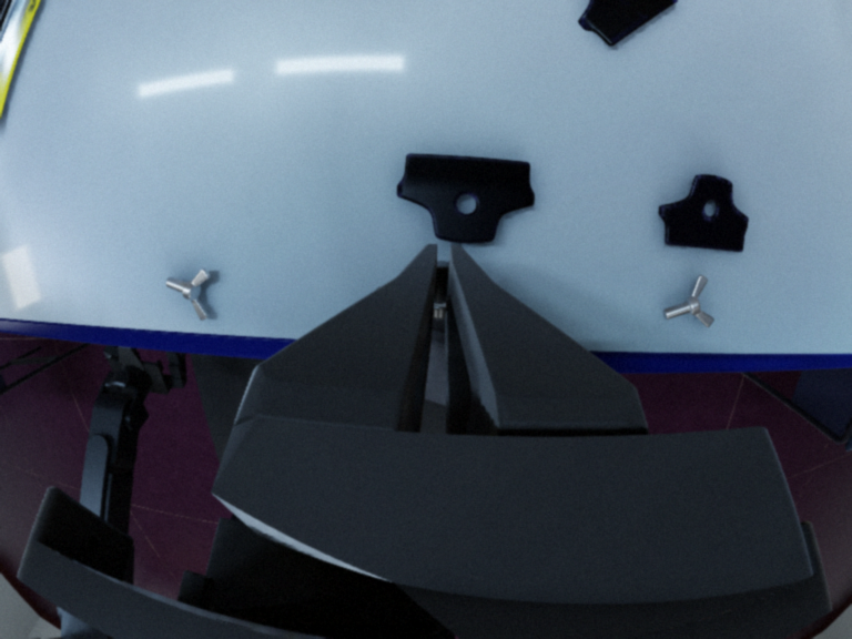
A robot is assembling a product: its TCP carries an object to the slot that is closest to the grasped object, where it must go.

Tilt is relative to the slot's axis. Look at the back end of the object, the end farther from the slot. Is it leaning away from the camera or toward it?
Away
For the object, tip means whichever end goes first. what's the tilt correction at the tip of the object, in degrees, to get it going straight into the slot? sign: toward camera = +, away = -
-3°
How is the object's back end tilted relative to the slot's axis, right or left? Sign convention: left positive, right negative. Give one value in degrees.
0
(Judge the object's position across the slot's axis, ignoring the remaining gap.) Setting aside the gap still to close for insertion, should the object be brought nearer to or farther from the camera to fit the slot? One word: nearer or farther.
farther
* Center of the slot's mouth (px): [457, 327]
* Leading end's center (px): [437, 332]
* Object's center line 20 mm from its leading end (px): [441, 276]
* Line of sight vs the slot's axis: 52 degrees
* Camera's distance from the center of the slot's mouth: 13.0 cm
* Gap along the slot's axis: 0.7 mm
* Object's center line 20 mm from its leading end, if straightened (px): [440, 277]
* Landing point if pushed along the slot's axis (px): [437, 334]
